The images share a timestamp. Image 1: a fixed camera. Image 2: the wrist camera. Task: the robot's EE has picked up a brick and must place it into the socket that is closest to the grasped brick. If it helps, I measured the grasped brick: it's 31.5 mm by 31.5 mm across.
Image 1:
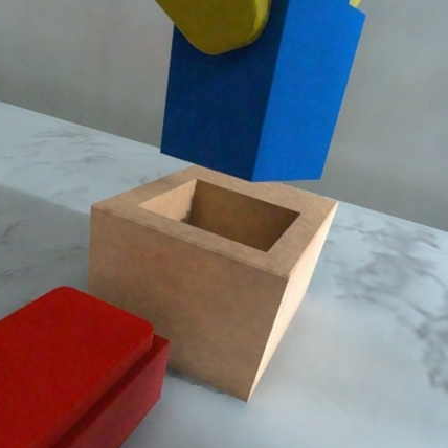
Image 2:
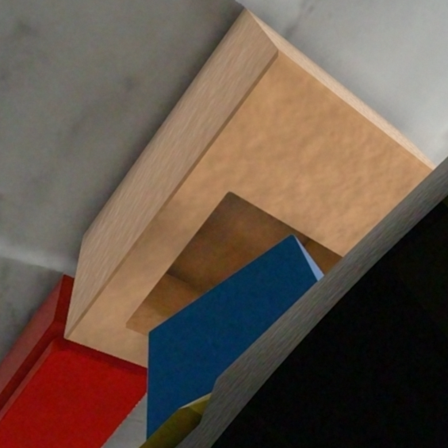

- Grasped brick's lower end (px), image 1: [241, 166]
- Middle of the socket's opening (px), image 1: [225, 209]
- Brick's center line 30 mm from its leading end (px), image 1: [266, 37]
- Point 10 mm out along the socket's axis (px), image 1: [233, 175]
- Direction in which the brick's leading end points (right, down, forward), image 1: [-0.16, 0.88, 0.44]
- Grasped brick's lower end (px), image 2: [268, 337]
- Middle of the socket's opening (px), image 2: [249, 297]
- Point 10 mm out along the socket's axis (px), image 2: [257, 329]
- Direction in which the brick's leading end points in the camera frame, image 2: [-0.26, -0.40, 0.88]
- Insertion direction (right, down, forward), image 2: [-0.25, -0.50, 0.83]
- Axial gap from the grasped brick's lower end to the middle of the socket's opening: 12.5 mm
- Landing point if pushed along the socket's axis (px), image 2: [257, 297]
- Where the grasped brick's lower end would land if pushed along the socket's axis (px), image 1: [231, 210]
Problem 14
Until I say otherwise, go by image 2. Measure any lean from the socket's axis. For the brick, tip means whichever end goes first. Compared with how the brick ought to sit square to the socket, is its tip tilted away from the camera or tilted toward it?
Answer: Away from the camera
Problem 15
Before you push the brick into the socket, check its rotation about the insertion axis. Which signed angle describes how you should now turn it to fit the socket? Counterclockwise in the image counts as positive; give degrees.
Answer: +20°
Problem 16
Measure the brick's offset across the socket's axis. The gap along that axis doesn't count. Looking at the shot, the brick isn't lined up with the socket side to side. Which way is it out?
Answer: Right
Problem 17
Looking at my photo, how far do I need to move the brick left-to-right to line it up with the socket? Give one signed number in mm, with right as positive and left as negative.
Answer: -1.6 mm
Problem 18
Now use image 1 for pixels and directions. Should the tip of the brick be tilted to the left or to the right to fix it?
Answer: The tip should be tilted to the left.
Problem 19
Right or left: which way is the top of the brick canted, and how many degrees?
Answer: Left, 2 degrees
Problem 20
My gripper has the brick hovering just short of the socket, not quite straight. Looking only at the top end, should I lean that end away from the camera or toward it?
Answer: Toward the camera.
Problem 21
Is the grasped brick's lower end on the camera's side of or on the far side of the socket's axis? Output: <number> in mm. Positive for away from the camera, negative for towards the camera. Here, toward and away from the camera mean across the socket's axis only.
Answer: 0.4
